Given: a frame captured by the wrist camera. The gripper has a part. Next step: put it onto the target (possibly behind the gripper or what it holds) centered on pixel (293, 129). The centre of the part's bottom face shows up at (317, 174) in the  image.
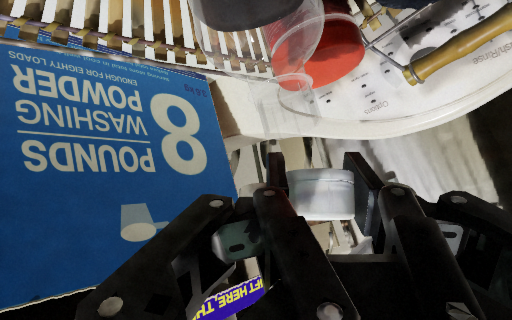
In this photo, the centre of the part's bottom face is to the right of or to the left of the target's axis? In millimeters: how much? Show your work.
Leading end at (317, 174), target at (293, 129)
Gap along the axis ≈ 22.0 mm
Pushed straight on, it lands at (303, 127)
Its miss has a component of 9.9 px right
Scale that way ≈ 2.26 px/mm
Offset = 9.9 / 2.26 = 4.4 mm
So: Right, 4.4 mm
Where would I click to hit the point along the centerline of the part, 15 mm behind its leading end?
(318, 208)
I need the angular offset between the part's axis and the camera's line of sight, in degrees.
81°
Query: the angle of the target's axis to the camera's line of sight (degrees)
73°
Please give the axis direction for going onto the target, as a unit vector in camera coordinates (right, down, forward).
[-0.25, -0.94, 0.23]
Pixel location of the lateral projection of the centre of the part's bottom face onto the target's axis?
(306, 176)
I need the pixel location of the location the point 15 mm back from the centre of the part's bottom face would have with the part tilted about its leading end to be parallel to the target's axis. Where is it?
(327, 207)
